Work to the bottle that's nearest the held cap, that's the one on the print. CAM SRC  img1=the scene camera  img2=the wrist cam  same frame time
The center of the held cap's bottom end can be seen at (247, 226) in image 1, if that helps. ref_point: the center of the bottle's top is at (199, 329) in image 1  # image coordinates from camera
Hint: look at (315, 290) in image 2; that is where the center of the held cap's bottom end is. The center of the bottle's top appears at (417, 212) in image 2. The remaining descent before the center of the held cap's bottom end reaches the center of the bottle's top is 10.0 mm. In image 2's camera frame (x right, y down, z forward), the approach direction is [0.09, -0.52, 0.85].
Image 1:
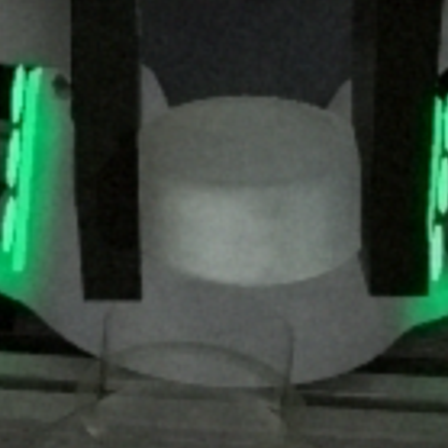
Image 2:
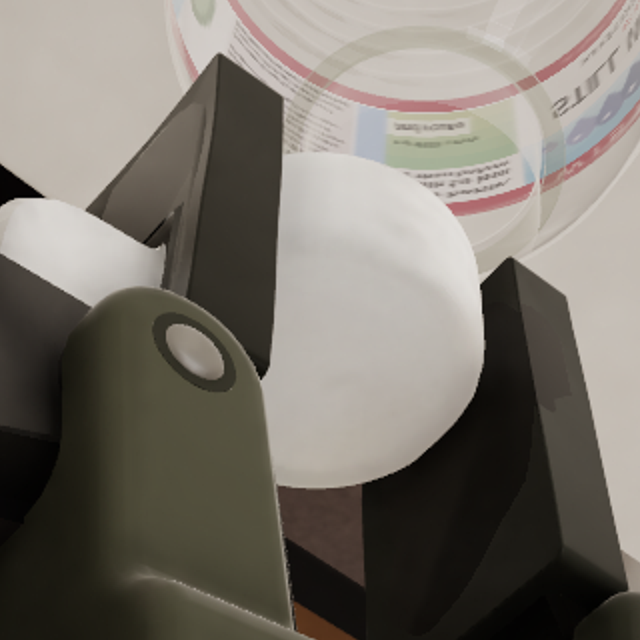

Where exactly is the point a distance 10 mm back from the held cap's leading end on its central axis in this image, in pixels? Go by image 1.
(247, 150)
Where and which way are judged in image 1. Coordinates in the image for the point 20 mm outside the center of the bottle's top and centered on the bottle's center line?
(215, 173)
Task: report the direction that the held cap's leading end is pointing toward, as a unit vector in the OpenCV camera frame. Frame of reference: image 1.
[0.02, 0.93, 0.37]
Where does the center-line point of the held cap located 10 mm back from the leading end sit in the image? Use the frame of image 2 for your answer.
(315, 359)
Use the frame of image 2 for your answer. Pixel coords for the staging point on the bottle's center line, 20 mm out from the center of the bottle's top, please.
(409, 331)
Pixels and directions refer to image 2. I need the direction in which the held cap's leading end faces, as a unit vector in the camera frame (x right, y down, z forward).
[0.01, -0.56, 0.83]
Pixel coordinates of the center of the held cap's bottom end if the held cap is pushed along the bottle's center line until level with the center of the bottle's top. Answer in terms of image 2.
(325, 234)
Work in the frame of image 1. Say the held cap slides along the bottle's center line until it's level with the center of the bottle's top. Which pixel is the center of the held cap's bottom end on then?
(238, 300)
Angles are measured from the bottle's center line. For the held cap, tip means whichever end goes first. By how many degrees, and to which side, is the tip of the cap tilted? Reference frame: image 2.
5° to the left
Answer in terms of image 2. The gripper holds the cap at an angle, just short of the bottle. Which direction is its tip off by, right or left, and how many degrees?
Left, 5 degrees
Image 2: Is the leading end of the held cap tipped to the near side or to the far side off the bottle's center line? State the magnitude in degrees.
Near side, 2°
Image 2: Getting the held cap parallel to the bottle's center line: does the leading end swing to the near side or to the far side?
Far side
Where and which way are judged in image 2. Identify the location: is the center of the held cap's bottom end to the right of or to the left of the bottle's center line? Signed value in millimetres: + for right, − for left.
-8.2
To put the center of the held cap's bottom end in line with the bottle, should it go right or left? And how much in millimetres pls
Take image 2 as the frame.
Right, 8.2 mm
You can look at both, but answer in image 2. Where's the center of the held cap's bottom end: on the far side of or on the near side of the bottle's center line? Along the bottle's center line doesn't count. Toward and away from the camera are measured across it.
Far side
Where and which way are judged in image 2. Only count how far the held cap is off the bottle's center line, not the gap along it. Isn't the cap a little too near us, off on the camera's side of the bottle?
No
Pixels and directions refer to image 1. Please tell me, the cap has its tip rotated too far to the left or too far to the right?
Too far to the right.
